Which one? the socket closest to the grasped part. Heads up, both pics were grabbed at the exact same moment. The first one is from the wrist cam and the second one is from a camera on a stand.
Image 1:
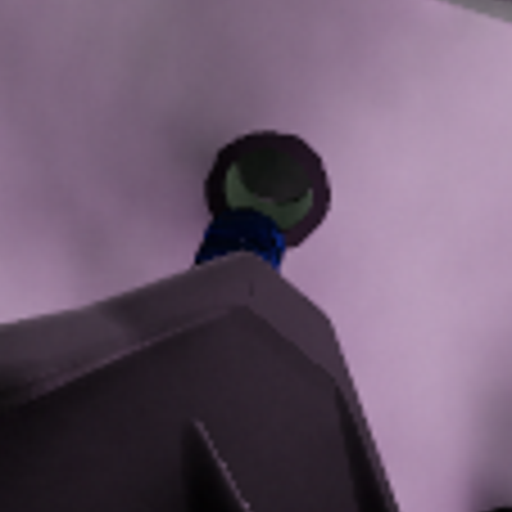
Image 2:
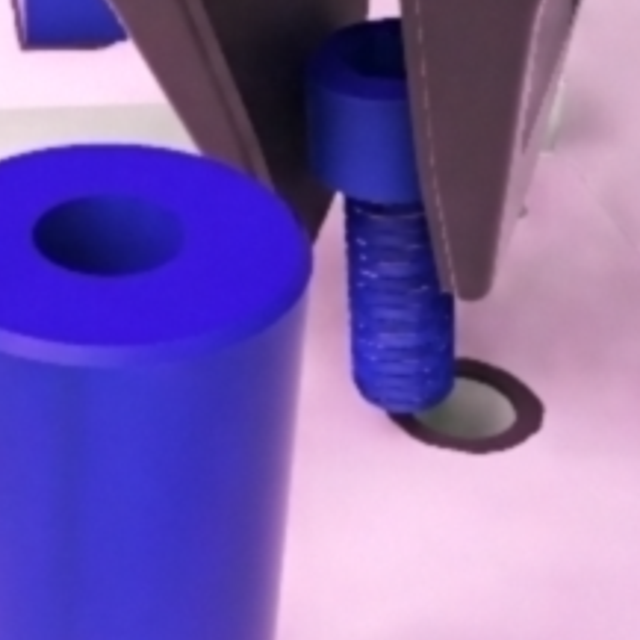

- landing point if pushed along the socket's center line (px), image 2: [399, 403]
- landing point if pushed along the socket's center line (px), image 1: [248, 234]
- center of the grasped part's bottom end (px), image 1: [245, 242]
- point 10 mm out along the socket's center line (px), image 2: [480, 298]
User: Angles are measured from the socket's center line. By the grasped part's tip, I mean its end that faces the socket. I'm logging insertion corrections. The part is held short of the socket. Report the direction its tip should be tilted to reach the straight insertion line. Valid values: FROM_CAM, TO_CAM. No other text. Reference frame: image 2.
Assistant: TO_CAM
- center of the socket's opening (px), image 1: [267, 191]
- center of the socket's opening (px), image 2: [461, 403]
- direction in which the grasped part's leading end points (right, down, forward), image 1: [0.24, -0.31, 0.92]
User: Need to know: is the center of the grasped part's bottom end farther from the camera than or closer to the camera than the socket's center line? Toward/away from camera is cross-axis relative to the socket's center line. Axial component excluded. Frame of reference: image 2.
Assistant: closer
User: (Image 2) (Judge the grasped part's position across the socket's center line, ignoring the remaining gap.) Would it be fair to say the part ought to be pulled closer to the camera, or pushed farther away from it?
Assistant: pushed
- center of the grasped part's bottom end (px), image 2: [403, 379]
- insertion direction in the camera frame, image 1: [0.21, -0.17, 0.96]
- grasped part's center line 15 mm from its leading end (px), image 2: [399, 217]
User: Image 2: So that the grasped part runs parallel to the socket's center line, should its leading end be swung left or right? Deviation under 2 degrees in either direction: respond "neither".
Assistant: left
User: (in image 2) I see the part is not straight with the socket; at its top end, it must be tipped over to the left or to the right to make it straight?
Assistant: It must be tipped to the right.
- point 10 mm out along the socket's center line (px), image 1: [255, 226]
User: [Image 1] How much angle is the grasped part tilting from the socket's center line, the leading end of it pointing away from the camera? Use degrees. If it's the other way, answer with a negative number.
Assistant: -8.2
